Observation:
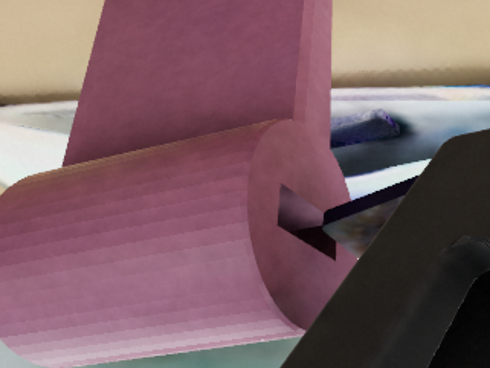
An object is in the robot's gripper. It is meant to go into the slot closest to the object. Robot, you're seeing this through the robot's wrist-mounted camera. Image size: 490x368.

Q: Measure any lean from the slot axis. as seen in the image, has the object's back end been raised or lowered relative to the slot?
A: it's been raised.
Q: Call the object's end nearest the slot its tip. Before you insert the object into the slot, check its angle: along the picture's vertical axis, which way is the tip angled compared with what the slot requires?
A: Down
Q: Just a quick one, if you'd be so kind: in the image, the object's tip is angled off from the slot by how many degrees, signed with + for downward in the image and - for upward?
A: +9°
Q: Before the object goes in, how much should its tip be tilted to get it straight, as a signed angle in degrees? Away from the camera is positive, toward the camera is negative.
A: -6°
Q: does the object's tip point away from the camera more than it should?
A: yes
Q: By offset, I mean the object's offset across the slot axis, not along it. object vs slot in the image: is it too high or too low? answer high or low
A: low
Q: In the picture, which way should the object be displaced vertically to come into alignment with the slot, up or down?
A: Up
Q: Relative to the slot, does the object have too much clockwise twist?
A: Yes.
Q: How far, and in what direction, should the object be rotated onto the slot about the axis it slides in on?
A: 13 degrees counterclockwise
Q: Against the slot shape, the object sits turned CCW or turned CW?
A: CW
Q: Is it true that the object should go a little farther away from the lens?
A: No
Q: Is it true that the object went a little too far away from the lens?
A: Yes
